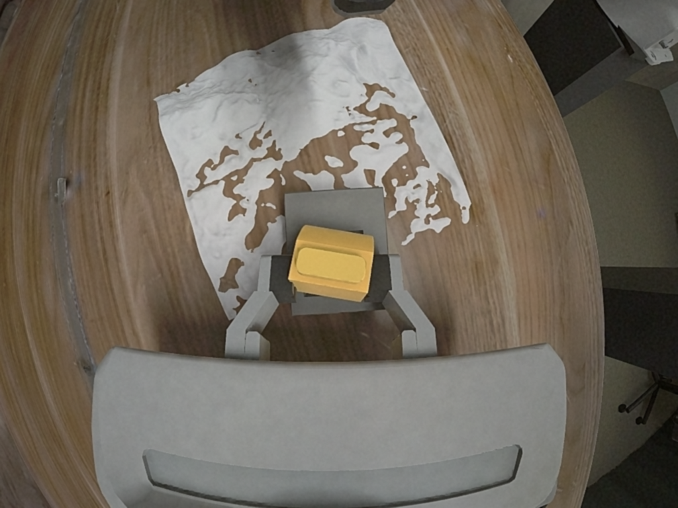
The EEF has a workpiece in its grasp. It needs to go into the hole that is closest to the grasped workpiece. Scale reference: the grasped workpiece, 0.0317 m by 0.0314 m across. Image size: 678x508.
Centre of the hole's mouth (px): (333, 263)
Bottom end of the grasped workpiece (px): (333, 265)
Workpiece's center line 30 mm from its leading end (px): (334, 247)
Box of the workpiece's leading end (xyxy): [295, 230, 369, 302]
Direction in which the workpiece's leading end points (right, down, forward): [-0.03, 0.28, 0.96]
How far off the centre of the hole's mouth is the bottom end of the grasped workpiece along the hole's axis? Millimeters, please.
Unclear when looking along the axis: probably 0 to 15 mm. A look from the side would settle it.
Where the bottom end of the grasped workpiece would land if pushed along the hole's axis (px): (333, 265)
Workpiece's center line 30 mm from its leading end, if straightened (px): (334, 266)
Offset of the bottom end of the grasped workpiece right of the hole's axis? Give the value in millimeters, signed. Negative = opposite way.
0
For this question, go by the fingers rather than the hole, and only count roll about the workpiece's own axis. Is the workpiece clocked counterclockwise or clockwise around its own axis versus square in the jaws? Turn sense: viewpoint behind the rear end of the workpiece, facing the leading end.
Clockwise
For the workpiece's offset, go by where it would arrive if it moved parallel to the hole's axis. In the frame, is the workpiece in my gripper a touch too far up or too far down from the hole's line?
down
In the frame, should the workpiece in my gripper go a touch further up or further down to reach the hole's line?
up
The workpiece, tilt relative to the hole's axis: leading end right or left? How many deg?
0 deg
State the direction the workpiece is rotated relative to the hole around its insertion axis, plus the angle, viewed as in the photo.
clockwise, 14°
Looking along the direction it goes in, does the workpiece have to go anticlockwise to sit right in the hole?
Yes
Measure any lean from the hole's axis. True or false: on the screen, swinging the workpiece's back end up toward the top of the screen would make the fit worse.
True
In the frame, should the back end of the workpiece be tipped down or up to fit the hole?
down
